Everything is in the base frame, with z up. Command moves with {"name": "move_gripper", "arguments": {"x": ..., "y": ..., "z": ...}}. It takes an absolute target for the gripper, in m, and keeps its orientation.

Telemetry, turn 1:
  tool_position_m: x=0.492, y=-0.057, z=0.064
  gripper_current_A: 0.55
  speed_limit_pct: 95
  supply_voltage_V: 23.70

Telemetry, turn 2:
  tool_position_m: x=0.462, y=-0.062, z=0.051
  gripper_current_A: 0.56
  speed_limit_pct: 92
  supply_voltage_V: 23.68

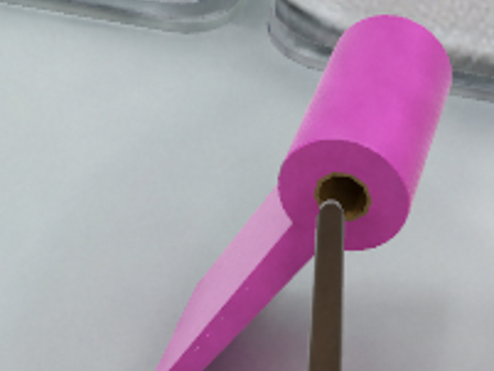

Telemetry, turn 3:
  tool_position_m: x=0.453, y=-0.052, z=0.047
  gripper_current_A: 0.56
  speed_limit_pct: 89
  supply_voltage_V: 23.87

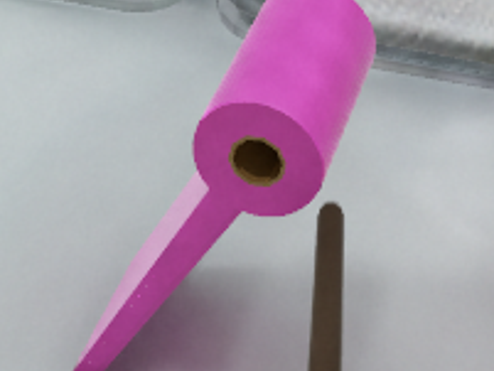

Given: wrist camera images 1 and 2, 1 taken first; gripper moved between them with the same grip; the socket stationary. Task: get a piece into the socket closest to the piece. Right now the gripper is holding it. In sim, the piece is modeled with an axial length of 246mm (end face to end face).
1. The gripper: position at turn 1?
x=0.492, y=-0.057, z=0.064
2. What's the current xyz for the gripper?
x=0.453, y=-0.052, z=0.047
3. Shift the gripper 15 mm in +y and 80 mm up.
{"name": "move_gripper", "arguments": {"x": 0.453, "y": -0.037, "z": 0.127}}
